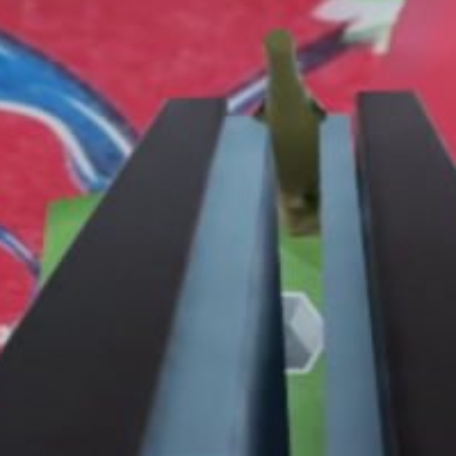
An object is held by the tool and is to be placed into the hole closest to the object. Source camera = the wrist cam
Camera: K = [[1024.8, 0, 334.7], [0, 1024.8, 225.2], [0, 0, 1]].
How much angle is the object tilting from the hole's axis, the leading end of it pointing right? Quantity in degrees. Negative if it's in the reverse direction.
+9
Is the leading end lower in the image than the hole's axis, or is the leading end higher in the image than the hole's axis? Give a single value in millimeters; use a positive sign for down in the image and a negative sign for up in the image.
-2.9
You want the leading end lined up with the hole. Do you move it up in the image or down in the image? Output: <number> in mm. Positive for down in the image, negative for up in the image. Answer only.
+2.9
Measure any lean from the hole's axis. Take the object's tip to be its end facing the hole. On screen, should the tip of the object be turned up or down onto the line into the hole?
up
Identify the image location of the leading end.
(305, 217)
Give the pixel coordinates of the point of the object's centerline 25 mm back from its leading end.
(277, 38)
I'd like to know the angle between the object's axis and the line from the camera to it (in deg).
25°
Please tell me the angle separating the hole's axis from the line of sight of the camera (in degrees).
12°
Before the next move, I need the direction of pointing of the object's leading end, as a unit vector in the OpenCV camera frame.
[0.04, 0.40, 0.91]
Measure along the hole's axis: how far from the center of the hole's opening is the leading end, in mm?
Hard to tell from nearly end-on: roughly 30 to 42 mm. A side view would help.
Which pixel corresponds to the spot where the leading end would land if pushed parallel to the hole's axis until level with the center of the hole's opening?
(277, 305)
